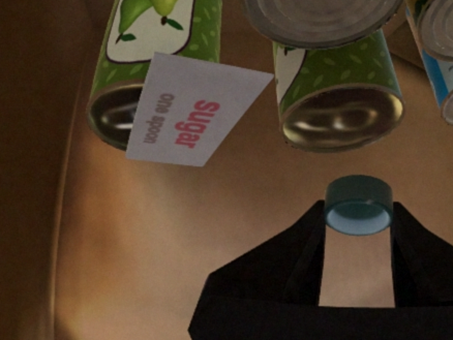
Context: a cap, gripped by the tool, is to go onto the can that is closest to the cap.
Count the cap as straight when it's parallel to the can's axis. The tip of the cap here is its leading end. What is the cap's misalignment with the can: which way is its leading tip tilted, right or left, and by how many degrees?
Right, 10.5 degrees
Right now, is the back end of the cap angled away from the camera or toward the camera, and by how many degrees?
Toward the camera, 17.0 degrees
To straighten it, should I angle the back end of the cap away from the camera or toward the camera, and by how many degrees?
Away from the camera, 17.0 degrees
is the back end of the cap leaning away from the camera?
no
